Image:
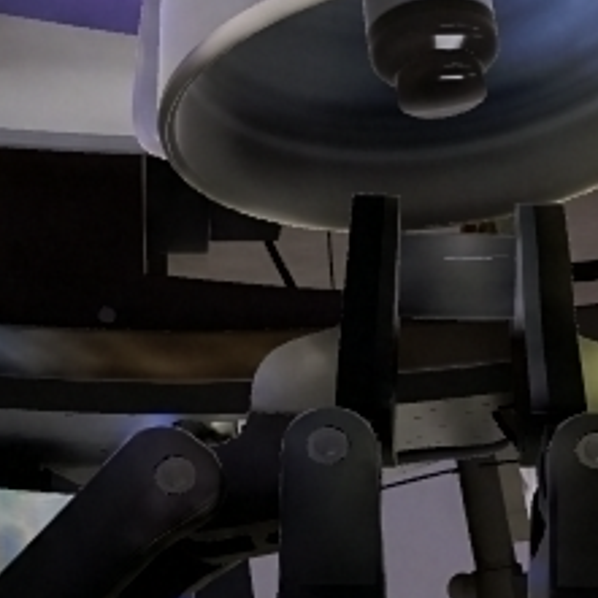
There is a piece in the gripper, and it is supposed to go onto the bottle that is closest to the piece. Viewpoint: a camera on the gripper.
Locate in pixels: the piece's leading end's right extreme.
(523, 238)
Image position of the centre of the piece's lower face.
(458, 237)
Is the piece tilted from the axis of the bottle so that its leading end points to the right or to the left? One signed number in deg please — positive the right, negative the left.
+11
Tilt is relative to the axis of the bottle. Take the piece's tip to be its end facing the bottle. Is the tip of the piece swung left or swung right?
It's swung right.
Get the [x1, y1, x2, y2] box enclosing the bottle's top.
[398, 75, 486, 118]
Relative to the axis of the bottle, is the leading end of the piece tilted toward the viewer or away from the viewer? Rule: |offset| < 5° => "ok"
toward
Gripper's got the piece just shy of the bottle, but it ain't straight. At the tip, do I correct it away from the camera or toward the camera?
Away
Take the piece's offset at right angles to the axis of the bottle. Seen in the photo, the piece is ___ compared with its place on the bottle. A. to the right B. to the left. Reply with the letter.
B
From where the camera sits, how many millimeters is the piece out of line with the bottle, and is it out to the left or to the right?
1.5 mm, to the left
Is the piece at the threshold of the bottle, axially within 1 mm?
no
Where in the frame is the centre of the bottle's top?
(442, 97)
